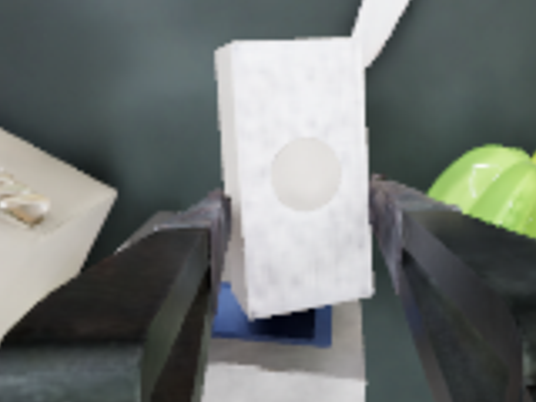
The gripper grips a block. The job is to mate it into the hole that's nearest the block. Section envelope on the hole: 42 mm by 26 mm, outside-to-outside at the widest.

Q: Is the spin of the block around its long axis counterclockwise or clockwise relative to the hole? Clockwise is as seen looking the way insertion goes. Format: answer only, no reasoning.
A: counterclockwise
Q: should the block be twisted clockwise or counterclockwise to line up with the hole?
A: clockwise
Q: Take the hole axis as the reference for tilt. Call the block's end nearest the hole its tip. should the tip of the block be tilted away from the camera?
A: yes
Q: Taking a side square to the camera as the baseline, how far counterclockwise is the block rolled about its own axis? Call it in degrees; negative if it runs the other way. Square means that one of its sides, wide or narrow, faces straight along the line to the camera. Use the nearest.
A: 18
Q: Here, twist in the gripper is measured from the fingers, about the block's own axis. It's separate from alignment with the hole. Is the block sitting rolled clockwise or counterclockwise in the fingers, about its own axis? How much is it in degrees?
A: counterclockwise, 17°
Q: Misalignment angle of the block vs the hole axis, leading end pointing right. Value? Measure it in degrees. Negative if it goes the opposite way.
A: 6
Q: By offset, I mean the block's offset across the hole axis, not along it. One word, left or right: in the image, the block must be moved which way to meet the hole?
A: left
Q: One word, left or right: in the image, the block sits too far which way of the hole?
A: right
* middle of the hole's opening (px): [243, 309]
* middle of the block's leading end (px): [300, 295]
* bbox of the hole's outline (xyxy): [158, 283, 317, 340]
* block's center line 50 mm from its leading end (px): [290, 120]
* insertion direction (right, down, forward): [-0.04, 0.99, 0.16]
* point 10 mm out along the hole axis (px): [244, 277]
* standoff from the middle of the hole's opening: 6 mm
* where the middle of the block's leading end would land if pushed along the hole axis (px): [299, 315]
